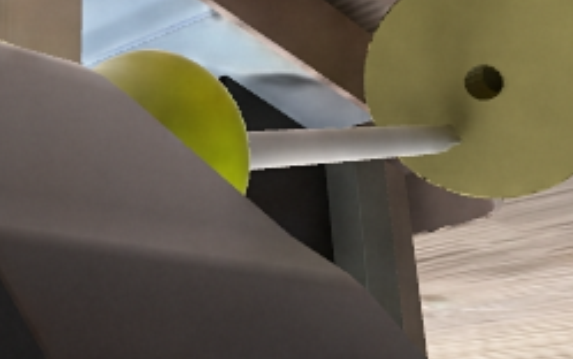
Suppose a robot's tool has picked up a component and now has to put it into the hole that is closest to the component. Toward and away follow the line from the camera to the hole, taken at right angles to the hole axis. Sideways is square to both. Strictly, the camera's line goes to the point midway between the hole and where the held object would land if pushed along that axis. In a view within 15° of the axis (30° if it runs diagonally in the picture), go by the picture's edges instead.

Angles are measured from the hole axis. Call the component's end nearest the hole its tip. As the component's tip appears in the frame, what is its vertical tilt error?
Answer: Tip tilted down
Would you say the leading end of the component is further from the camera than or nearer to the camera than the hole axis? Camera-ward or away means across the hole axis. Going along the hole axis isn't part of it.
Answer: further
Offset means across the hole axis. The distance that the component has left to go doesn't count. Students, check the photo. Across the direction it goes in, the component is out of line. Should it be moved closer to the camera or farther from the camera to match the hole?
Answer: Closer
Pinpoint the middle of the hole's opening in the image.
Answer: [483, 82]
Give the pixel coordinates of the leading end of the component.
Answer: [456, 137]
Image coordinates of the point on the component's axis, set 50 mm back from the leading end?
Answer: [336, 145]
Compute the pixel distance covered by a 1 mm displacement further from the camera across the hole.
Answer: 6.1
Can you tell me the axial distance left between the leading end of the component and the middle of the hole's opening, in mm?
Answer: 0.7 mm
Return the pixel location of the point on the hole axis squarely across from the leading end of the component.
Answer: [482, 83]
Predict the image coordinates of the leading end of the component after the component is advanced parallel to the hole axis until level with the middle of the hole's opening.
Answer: [457, 136]
